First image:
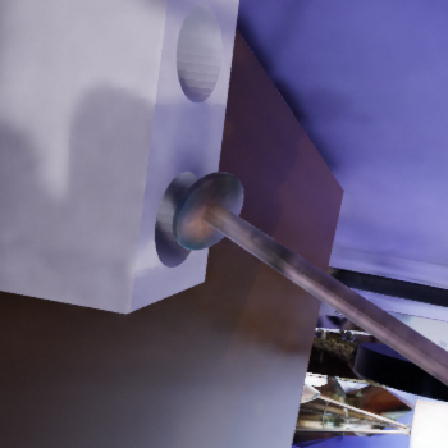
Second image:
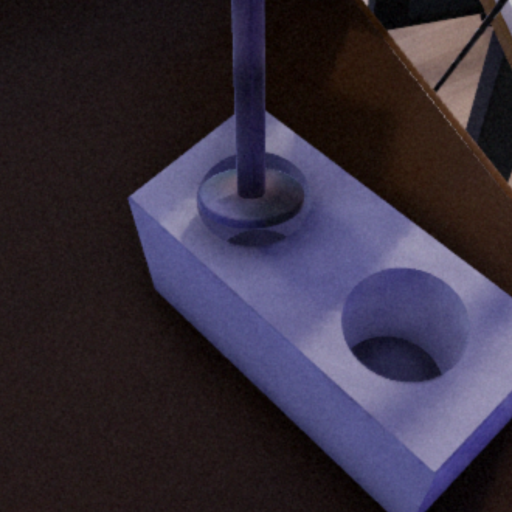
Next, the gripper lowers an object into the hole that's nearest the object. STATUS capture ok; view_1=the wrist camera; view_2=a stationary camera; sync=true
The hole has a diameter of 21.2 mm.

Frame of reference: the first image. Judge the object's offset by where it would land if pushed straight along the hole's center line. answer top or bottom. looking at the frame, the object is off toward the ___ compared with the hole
top
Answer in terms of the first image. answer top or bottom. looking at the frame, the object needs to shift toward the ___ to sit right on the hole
bottom
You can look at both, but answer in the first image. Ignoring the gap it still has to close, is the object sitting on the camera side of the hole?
No
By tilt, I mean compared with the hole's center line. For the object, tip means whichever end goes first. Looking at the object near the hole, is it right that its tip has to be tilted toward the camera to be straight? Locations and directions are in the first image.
Yes
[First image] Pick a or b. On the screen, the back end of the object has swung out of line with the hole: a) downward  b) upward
a
